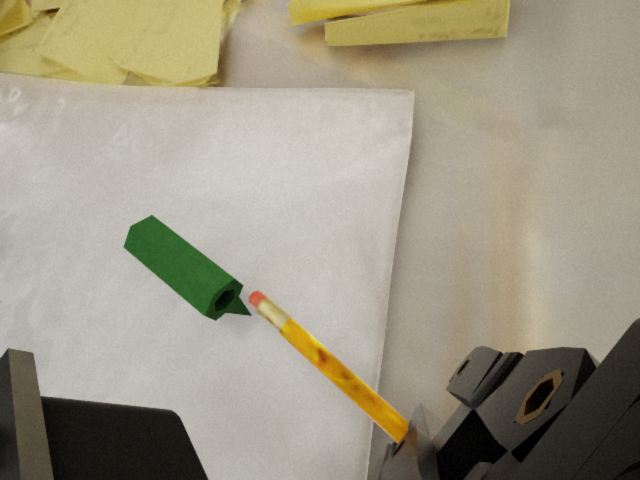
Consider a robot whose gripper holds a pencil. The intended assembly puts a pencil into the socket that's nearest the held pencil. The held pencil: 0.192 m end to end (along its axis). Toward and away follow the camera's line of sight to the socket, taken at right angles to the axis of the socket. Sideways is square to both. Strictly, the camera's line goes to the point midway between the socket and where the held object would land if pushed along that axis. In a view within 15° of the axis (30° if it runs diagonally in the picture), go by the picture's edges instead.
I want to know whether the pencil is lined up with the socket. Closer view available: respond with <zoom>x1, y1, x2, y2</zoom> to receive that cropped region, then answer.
<zoom>190, 230, 340, 380</zoom>
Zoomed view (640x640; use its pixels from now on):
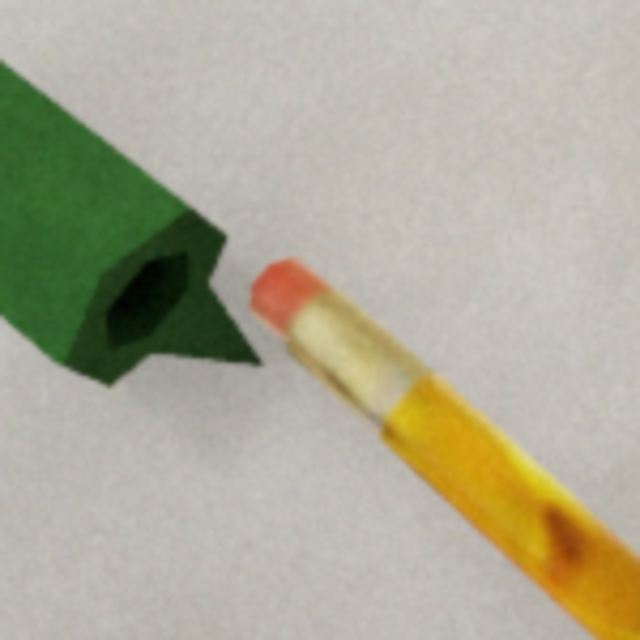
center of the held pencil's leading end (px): (266,277)
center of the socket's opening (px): (149,299)
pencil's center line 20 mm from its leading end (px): (416,413)
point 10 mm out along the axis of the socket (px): (222,359)
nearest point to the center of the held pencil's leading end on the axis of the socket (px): (209,348)
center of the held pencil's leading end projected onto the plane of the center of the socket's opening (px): (205,230)
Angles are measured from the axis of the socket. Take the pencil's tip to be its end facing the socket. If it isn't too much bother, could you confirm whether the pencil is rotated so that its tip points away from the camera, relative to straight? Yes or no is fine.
No
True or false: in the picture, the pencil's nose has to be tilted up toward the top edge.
False
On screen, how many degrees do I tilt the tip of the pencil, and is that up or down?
4°, down
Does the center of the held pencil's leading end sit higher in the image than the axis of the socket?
yes
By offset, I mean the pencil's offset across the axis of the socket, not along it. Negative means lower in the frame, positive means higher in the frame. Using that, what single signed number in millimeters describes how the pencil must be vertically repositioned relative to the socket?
-8.5 mm
